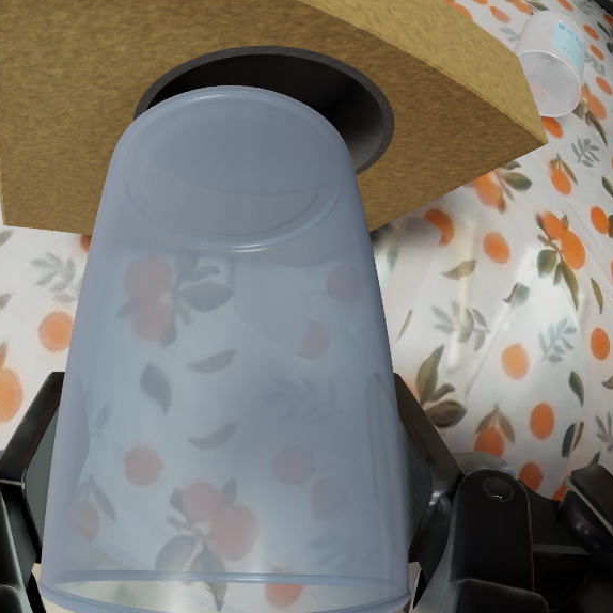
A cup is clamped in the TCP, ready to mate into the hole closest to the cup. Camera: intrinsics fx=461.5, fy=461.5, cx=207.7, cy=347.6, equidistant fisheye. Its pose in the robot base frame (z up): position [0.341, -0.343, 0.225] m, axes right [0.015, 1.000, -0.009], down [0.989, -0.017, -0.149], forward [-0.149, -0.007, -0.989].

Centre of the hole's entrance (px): (264, 137)
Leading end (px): (231, 179)
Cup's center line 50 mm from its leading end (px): (229, 357)
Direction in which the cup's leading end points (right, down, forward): [0.03, -0.92, 0.39]
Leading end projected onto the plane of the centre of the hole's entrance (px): (232, 130)
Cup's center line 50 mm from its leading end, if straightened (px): (228, 371)
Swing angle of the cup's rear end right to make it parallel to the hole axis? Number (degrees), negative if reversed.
-1
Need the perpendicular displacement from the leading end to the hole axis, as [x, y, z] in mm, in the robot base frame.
[0.4, 9.0, -2.4]
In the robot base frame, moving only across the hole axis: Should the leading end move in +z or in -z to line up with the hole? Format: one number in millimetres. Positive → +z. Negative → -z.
-2.4
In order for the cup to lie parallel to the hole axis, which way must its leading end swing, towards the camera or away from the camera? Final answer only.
Towards
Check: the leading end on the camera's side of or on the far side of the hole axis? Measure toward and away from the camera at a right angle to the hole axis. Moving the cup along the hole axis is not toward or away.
Camera's side
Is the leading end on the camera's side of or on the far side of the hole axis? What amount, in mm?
Camera's side, 3.1 mm
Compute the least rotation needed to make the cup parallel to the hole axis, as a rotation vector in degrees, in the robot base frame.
[1, 15, 0]
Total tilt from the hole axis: 15°
